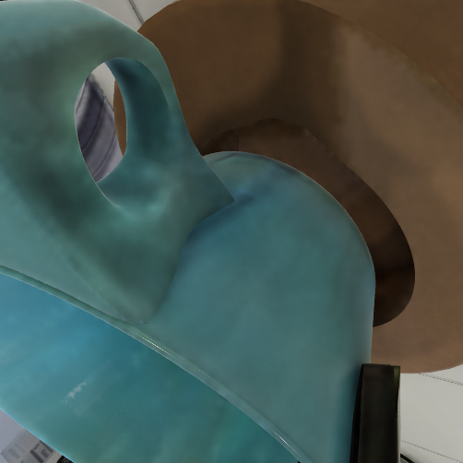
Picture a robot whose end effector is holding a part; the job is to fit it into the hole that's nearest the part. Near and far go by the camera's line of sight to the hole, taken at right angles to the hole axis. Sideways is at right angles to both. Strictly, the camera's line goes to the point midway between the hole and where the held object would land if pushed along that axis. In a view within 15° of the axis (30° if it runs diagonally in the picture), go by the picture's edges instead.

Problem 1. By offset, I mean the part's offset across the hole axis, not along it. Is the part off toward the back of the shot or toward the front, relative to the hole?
Toward the front

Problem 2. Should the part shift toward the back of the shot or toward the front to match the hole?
Toward the back

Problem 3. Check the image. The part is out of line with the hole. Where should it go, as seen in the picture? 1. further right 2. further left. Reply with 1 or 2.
1

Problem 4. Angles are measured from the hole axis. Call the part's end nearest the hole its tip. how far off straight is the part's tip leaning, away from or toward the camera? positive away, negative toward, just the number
+11°

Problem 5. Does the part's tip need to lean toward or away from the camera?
It needs to lean toward the camera.
